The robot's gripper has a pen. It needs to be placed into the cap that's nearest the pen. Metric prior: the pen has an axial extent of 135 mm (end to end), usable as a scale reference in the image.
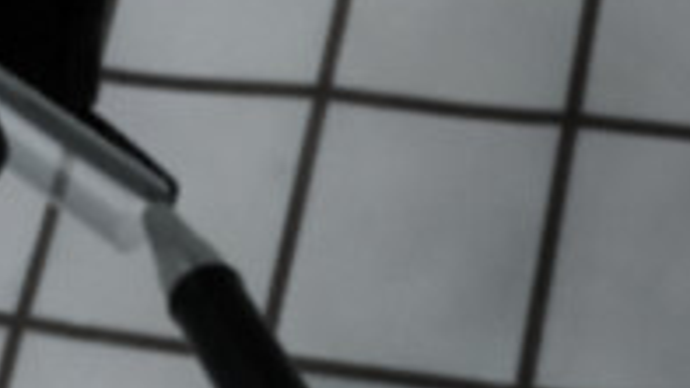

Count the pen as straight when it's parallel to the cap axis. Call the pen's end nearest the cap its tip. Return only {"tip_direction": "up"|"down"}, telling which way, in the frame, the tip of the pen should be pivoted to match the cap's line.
{"tip_direction": "down"}
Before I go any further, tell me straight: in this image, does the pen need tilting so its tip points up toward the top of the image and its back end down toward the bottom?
No
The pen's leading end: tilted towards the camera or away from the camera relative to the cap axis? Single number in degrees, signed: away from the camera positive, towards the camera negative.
24
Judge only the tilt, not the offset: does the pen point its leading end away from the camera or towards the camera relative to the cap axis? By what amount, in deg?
24 degrees away
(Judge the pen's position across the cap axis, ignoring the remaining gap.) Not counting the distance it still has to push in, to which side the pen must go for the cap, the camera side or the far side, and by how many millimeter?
To the far side, 6.0 mm.
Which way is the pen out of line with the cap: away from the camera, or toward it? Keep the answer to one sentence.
It is out of line toward the camera.
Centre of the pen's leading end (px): [155, 213]
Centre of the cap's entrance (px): [142, 217]
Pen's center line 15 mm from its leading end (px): [203, 293]
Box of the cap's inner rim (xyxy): [116, 184, 169, 251]
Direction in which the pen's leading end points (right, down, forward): [-0.32, -0.69, 0.64]
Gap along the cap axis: 4.0 mm
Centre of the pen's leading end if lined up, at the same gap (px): [168, 235]
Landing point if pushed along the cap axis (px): [129, 194]
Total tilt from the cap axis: 29 degrees
